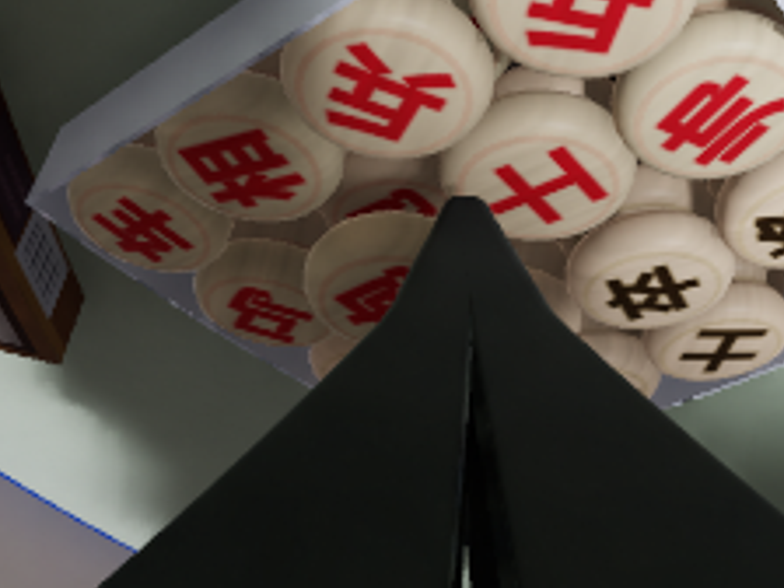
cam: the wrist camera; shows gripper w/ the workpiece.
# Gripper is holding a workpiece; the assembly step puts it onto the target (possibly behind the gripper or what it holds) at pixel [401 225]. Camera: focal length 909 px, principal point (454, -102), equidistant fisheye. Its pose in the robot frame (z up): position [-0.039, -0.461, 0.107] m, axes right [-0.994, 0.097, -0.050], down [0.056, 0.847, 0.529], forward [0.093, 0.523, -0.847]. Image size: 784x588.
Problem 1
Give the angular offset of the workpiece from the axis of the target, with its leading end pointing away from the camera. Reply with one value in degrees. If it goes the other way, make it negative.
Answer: 5
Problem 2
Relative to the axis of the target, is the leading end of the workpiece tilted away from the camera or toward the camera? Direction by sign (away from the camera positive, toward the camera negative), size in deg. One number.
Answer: 5
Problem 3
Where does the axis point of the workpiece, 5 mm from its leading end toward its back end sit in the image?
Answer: (397, 290)
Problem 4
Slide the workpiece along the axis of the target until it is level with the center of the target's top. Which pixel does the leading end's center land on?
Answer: (405, 210)
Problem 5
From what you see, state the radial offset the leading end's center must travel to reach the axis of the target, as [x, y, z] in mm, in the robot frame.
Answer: [1.2, 3.8, 0.0]
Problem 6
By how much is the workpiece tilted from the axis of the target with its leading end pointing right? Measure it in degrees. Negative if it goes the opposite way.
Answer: -1
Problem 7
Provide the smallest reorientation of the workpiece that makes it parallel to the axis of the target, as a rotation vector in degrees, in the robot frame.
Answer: [-5, 3, 0]
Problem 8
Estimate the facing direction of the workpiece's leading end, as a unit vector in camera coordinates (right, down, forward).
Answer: [0.01, -0.45, 0.89]
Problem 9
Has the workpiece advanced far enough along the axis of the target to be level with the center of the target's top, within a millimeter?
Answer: No
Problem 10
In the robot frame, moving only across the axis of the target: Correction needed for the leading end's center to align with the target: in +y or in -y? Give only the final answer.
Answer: +y
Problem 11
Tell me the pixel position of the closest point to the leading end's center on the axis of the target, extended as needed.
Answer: (395, 278)
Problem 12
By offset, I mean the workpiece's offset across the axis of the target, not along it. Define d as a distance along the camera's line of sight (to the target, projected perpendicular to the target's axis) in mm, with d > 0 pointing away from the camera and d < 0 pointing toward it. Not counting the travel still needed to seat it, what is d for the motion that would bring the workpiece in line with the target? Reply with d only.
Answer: 3.9
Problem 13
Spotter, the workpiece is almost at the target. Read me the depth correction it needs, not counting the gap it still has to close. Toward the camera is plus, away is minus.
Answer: -3.9 mm
